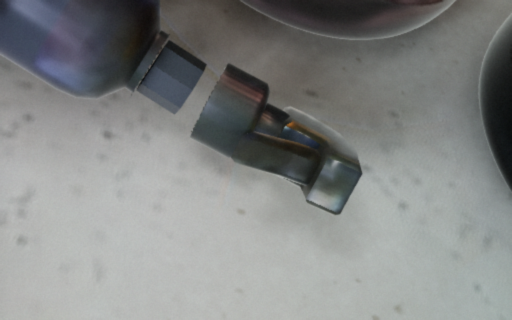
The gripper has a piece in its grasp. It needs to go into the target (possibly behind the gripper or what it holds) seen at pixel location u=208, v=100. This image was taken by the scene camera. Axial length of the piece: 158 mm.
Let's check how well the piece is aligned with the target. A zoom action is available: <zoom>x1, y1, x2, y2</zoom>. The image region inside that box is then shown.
<zoom>10, 0, 260, 250</zoom>
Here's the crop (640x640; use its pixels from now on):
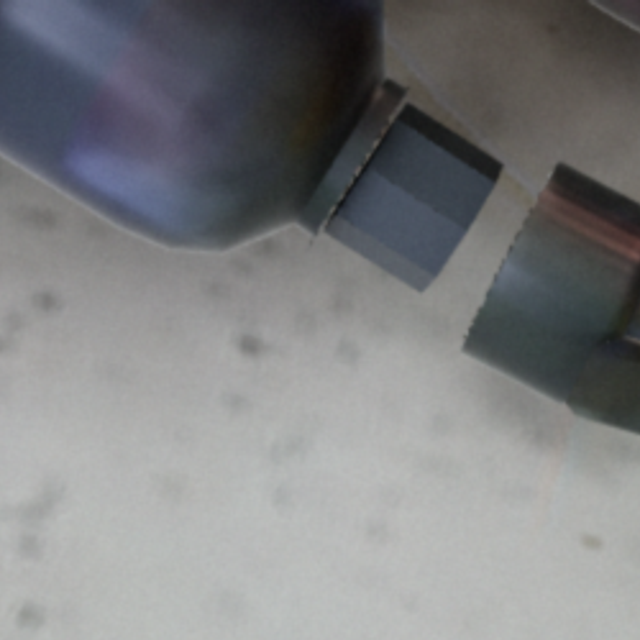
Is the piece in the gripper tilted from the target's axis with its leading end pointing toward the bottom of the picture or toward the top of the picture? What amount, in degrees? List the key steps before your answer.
Leading end at (462, 229)
50 mm back along its center line: (144, 25)
If it were straight, that would be at (134, 56)
The difference has a component of 31.2 px toward the top of the picture
At about 7.47 px/mm, that's 31.2 / 7.47 = 4.2 mm
Its back end leans asin(4.2 / 50) = 5° that way, so its leading end points toward the bottom of the picture
Final answer: down, 5°
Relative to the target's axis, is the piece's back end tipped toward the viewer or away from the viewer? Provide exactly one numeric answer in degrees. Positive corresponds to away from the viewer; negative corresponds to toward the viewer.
-6
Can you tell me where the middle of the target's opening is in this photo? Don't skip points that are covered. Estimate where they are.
(508, 256)
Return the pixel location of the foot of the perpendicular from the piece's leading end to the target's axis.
(461, 231)
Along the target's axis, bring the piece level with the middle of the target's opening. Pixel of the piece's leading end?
(510, 254)
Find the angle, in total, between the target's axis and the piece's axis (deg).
8°
